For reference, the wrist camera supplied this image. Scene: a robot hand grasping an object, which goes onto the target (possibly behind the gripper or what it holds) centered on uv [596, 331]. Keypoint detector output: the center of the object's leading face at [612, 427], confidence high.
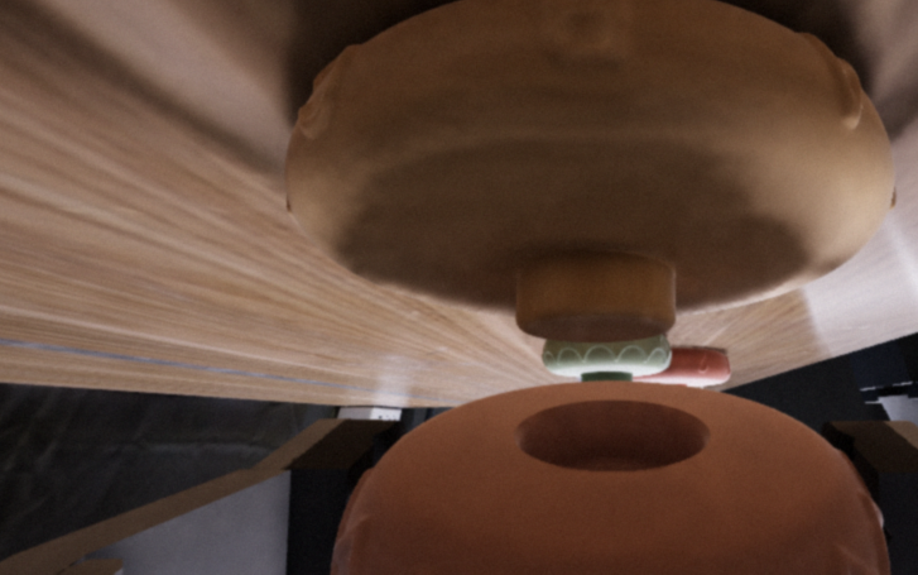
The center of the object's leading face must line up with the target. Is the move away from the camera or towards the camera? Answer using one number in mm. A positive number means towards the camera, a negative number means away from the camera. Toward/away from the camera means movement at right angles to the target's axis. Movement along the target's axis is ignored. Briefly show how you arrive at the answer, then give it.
Leading end at [612, 427], target at [596, 331]
Gap along the axis ≈ 13.4 mm
Pushed straight on, it lands at [611, 342]
Its miss has a component of 11.7 px away from the camera
Scale that way ≈ 1.03 px/mm
Offset = 11.7 / 1.03 = 11.4 mm
Answer: +11.4
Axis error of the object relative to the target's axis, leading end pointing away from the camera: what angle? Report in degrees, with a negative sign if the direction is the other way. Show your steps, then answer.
If it were straight, the object would be seen about 90° from end-on
It's seen about 108° from end-on
Its tail end leans 108 - 90 = 18° away from the camera, so its leading end points towards the camera
Answer: -18
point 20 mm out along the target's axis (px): [595, 485]
